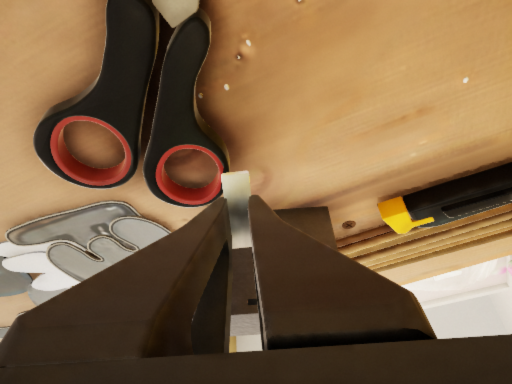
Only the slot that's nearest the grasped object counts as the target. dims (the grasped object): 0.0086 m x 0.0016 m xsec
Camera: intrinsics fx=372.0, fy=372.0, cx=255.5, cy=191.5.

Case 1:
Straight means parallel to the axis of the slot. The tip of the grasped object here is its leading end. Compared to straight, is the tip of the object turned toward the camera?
Yes

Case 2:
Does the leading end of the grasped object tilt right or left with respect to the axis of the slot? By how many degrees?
1° right

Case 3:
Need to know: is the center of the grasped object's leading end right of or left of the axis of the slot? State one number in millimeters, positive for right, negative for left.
-4.1

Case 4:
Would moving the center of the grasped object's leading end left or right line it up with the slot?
Right

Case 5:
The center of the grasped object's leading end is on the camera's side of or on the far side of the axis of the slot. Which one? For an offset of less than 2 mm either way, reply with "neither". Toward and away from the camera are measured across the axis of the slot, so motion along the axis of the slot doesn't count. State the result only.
Far side
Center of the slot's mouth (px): [259, 301]
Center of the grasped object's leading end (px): [243, 246]
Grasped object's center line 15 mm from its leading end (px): [239, 212]
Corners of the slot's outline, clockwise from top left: [247, 299], [271, 297], [272, 303], [247, 305]
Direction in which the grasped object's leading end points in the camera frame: [0.08, 0.81, 0.58]
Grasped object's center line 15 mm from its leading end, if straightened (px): [240, 220]
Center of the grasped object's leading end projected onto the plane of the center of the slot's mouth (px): [247, 283]
